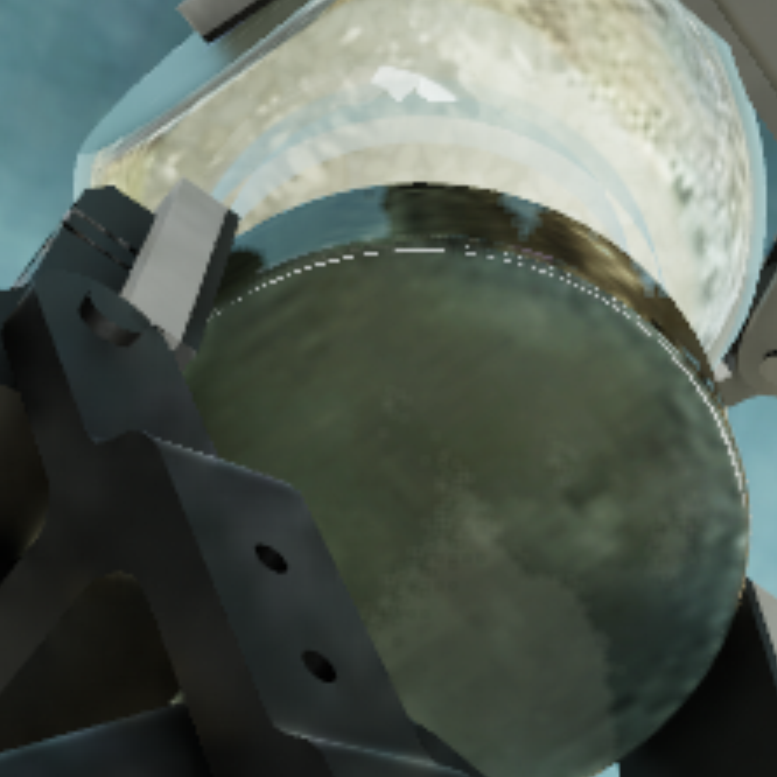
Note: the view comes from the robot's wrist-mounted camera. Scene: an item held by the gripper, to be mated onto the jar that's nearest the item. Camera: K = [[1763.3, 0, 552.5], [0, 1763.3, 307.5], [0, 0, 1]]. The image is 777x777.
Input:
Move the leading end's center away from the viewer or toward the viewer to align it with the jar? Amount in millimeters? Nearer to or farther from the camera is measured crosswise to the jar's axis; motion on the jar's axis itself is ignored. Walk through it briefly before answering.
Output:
Leading end at (423, 472), jar at (422, 363)
Gap along the axis ≈ 22.8 mm
Pushed straight on, it lands at (425, 385)
Its miss has a component of 22.1 px away from the viewer
Scale that way ≈ 7.75 px/mm
Offset = 22.1 / 7.75 = 2.9 mm
Answer: toward, 2.9 mm
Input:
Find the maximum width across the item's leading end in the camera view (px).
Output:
614 px
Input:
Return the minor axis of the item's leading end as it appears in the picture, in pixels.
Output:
547 px
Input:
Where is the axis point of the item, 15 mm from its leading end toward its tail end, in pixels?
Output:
(422, 541)
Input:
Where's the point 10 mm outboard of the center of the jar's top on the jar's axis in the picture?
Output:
(421, 398)
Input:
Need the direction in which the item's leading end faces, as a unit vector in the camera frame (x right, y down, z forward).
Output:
[-0.06, -0.37, 0.93]
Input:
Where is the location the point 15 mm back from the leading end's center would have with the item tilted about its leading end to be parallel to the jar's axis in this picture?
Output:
(421, 541)
